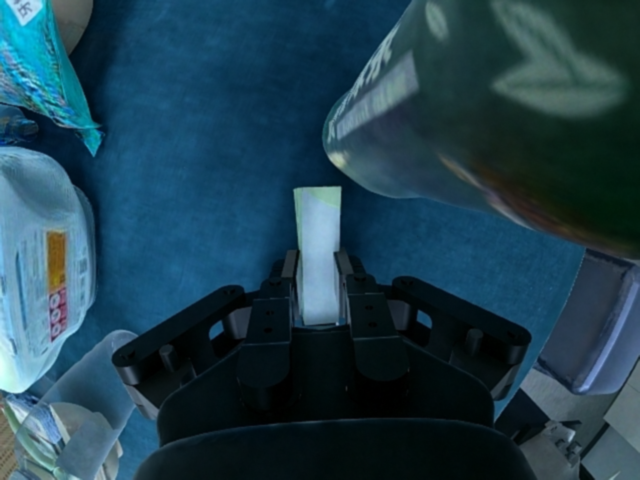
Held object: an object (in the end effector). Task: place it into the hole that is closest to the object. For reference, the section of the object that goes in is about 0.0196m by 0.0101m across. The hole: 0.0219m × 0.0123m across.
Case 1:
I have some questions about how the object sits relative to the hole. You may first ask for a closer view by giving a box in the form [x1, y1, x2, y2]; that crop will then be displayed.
[210, 210, 410, 410]
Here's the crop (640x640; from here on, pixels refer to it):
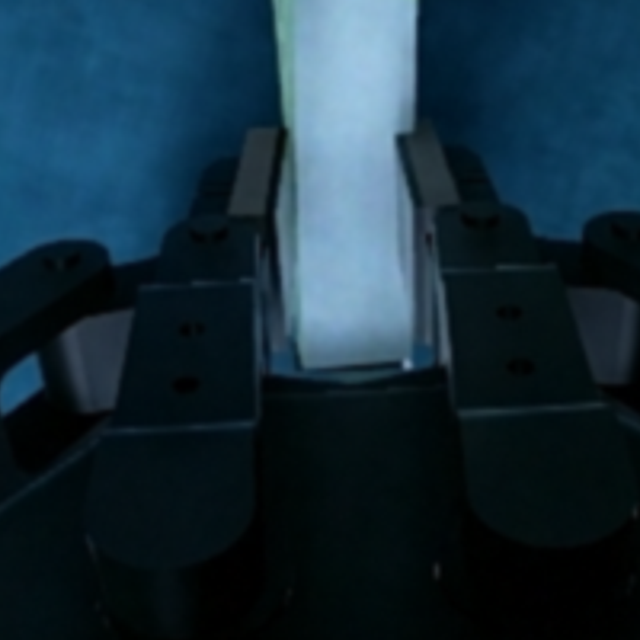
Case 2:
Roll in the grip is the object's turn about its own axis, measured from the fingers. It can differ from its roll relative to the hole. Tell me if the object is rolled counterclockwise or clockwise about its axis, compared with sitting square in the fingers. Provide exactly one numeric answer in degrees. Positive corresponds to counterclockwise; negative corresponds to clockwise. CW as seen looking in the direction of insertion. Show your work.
Across its leading end, its midline runs from [299, 358] to [406, 350]
Square in the fingers, that would run from [299, 355] to [407, 352]
So it's rolled about 7° counterclockwise
Final answer: 7
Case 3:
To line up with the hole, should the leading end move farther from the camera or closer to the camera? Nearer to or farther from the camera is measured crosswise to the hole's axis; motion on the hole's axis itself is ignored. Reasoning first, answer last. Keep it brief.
Leading end at [353, 354], hole at [351, 354]
Gap along the axis ≈ 4.0 mm
Pushed straight in, it lands at [353, 373]
Its miss has a component of 19.0 px closer to the camera
Scale that way ≈ 2.58 px/mm
Offset = 19.0 / 2.58 = 7.4 mm
Final answer: Farther
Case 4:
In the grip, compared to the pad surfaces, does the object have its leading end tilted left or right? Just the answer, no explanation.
Left
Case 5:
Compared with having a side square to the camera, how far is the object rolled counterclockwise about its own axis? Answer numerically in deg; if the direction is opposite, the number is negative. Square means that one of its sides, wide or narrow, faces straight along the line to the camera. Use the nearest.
8
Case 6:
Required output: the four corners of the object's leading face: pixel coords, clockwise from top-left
[297, 346], [401, 338], [412, 362], [302, 371]
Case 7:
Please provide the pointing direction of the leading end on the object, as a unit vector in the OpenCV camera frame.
[0.01, 0.98, 0.20]
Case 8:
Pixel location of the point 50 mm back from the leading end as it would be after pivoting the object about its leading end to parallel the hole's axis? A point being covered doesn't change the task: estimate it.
[352, 79]
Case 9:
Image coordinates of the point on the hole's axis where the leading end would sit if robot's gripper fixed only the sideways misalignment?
[350, 336]
